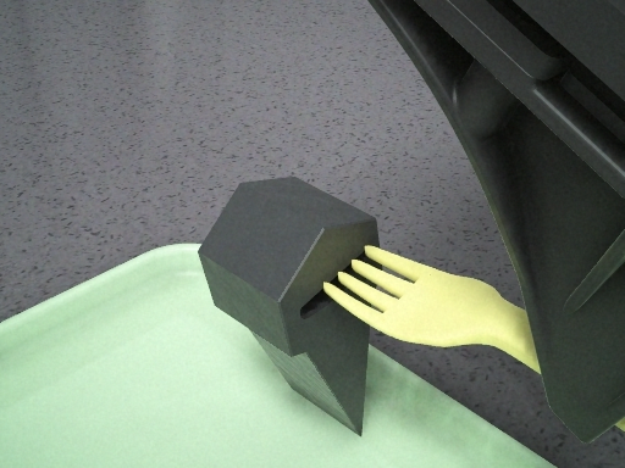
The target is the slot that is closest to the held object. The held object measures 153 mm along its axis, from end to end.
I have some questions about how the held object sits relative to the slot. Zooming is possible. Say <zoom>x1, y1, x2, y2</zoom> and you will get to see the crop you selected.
<zoom>220, 118, 570, 468</zoom>
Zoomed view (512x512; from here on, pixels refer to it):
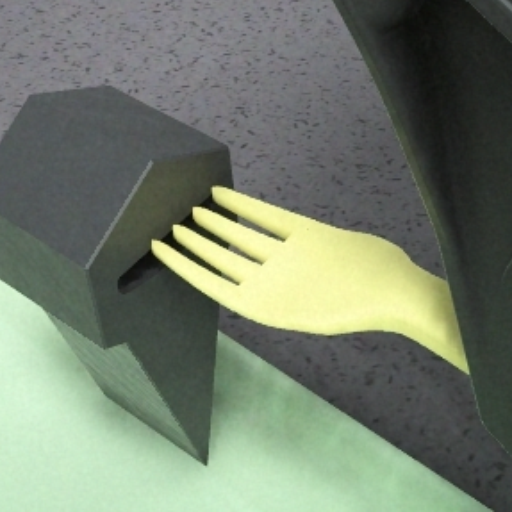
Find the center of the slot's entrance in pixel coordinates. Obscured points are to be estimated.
(168, 248)
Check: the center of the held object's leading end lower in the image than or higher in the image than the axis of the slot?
Higher
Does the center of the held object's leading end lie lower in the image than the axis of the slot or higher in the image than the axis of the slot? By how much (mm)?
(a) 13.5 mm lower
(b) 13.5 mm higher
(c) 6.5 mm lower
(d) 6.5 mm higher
d
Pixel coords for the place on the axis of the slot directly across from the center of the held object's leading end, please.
(171, 249)
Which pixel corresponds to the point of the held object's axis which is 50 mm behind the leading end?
(394, 337)
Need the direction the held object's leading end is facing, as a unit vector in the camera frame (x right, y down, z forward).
[-0.72, -0.40, 0.57]
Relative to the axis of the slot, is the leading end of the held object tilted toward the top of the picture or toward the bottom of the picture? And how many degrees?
0°
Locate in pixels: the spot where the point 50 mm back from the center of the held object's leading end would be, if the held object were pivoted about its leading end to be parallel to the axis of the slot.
(393, 337)
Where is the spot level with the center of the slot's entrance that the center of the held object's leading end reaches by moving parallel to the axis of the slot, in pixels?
(181, 217)
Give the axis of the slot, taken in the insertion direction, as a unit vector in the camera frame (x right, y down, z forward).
[-0.72, -0.40, 0.57]
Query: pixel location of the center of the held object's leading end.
(183, 219)
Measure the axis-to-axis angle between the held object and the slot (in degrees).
0°
